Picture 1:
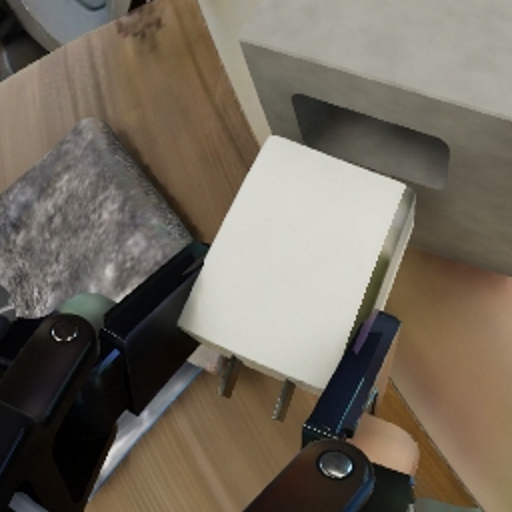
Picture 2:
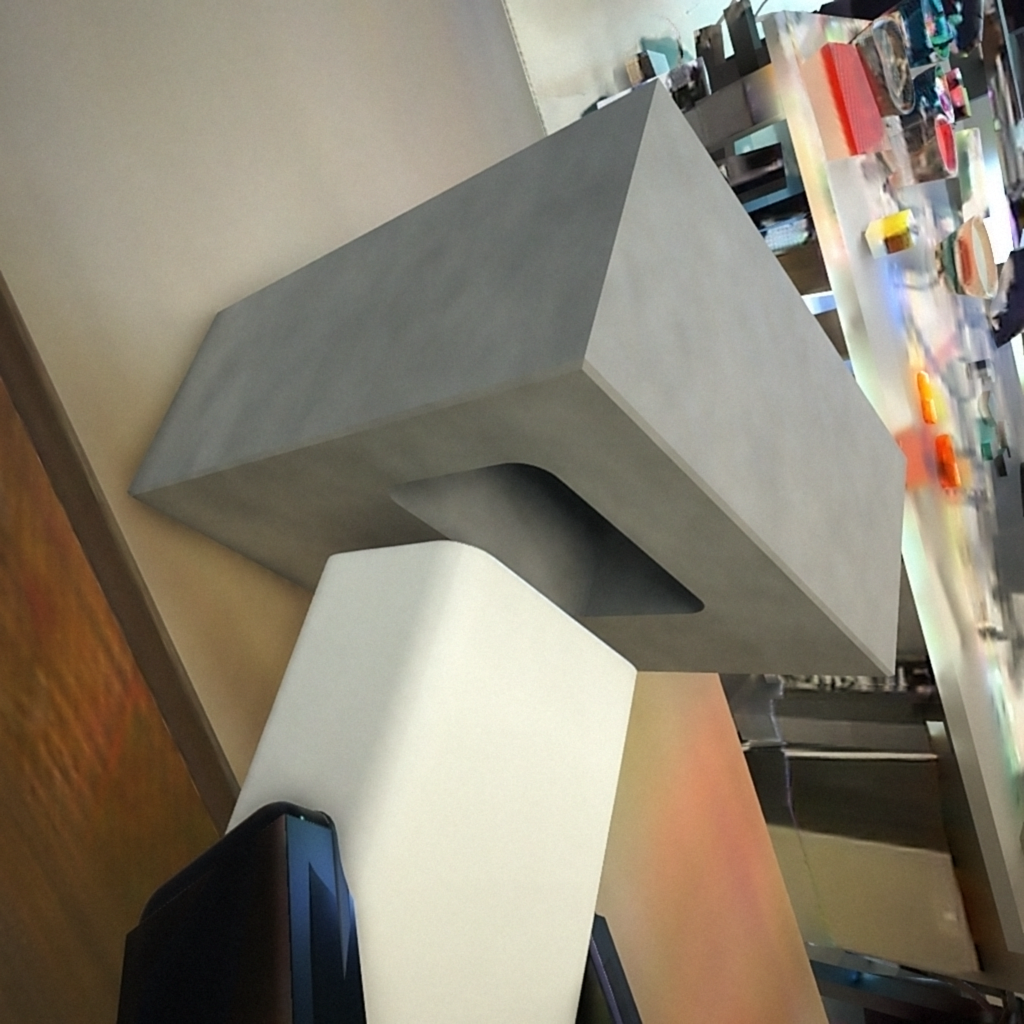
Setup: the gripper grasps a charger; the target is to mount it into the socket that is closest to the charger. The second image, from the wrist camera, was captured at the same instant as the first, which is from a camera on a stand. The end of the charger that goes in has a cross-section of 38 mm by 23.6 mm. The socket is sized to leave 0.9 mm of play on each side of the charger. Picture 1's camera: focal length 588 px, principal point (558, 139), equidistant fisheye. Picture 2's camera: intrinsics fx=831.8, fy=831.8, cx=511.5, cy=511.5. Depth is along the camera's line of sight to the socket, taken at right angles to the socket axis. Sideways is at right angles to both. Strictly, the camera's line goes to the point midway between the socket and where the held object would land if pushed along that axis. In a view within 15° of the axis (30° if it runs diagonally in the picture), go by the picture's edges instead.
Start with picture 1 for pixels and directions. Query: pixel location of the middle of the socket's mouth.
(369, 143)
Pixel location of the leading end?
(342, 181)
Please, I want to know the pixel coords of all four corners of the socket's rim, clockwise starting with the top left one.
(287, 89), (450, 139), (446, 192), (305, 147)
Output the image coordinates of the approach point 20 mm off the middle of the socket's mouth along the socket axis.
(337, 216)
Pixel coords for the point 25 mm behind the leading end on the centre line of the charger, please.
(300, 274)
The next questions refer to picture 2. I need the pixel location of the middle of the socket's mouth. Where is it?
(553, 553)
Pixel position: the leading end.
(492, 614)
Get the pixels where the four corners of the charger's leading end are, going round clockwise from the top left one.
(317, 551), (465, 533), (652, 672), (511, 668)
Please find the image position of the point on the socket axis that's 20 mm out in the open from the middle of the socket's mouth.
(514, 707)
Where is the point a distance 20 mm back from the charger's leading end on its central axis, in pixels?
(447, 780)
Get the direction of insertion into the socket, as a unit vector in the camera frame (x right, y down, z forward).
[0.25, -0.87, 0.42]
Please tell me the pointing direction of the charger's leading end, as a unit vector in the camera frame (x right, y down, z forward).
[0.24, -0.87, 0.43]
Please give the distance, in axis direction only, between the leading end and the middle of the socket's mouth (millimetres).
9.8
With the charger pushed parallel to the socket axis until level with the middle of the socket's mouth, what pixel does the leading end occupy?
(512, 542)
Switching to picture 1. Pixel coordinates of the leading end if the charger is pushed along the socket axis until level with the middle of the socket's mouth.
(357, 148)
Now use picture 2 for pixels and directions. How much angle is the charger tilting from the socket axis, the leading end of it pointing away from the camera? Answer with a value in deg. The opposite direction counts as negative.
1
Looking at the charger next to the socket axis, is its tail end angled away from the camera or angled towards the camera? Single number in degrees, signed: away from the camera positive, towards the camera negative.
-1
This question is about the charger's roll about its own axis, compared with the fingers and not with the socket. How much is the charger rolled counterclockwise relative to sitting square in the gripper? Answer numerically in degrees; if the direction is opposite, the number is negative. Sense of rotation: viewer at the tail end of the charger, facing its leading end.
-1
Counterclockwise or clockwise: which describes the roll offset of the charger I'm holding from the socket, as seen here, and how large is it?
Clockwise, 2°.
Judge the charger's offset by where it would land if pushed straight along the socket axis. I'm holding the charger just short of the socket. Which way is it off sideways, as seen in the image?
Left.
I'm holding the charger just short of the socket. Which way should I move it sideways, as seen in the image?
Right.
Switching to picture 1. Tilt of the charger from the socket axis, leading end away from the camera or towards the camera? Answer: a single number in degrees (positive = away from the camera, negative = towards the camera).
1
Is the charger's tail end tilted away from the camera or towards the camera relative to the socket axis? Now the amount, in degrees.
1° towards
